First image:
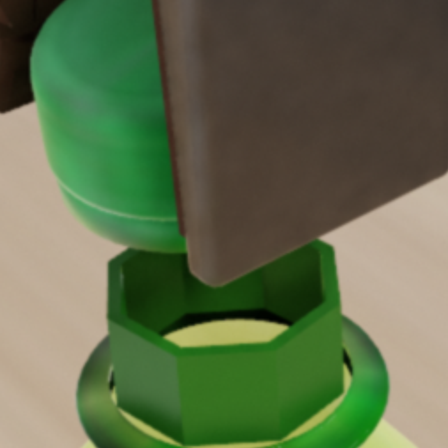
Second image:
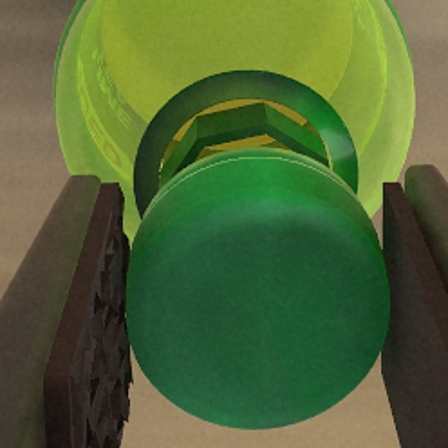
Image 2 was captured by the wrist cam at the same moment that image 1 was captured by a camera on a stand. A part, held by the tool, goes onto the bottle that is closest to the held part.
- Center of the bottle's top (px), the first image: (221, 281)
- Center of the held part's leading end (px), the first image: (207, 157)
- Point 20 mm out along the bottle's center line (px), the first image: (207, 112)
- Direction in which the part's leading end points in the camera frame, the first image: [0.21, 0.78, 0.59]
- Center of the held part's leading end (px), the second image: (255, 257)
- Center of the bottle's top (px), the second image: (250, 212)
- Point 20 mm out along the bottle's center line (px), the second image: (257, 270)
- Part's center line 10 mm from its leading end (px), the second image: (258, 298)
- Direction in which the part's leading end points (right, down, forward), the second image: [-0.09, -0.31, 0.95]
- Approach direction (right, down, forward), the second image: [-0.10, -0.22, 0.97]
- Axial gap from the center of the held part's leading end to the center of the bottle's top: 15.1 mm
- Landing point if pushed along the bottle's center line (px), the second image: (249, 215)
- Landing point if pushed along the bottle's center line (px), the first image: (217, 282)
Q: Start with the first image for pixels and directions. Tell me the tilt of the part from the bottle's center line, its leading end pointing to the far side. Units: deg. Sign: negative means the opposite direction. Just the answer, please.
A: 2
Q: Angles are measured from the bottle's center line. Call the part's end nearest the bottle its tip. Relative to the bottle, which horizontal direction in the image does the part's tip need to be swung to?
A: Left
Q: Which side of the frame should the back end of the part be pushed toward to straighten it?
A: Right
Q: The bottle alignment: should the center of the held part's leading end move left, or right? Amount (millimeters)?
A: 0.4 mm right
